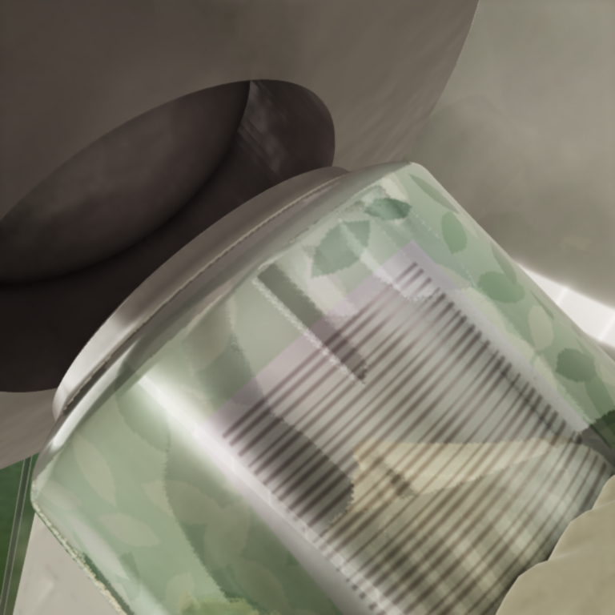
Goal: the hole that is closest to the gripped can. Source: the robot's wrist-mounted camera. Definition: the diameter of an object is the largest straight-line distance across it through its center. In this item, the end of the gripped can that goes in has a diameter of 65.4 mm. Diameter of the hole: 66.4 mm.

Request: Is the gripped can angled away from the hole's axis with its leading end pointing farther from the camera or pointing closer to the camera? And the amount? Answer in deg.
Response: 5 deg closer

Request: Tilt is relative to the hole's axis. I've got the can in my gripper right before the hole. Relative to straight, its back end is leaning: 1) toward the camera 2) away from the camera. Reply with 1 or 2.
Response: 2

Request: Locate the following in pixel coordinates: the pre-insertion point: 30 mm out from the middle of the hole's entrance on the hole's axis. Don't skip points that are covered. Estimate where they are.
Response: (295, 405)

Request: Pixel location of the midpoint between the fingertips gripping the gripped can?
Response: (534, 542)

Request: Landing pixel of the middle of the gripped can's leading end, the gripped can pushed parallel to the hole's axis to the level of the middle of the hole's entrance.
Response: (171, 242)

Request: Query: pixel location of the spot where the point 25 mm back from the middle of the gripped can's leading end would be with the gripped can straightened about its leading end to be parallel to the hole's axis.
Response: (326, 435)

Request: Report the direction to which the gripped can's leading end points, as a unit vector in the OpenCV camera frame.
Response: [-0.67, -0.74, 0.09]

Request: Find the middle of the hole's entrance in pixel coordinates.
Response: (179, 260)

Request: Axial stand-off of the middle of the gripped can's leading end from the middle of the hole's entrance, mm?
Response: 11.0 mm

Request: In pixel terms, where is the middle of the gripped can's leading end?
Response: (215, 297)

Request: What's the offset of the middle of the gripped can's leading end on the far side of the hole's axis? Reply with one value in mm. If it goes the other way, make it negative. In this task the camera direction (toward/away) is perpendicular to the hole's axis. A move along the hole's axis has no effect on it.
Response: -6.8

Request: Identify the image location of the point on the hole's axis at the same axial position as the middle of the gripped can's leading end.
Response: (220, 311)

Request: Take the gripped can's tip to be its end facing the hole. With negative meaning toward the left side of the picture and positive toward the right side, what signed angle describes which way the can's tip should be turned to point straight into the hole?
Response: +3°

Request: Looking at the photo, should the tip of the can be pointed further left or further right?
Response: It should be pointed further right.

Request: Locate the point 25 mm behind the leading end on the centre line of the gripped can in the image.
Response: (332, 428)
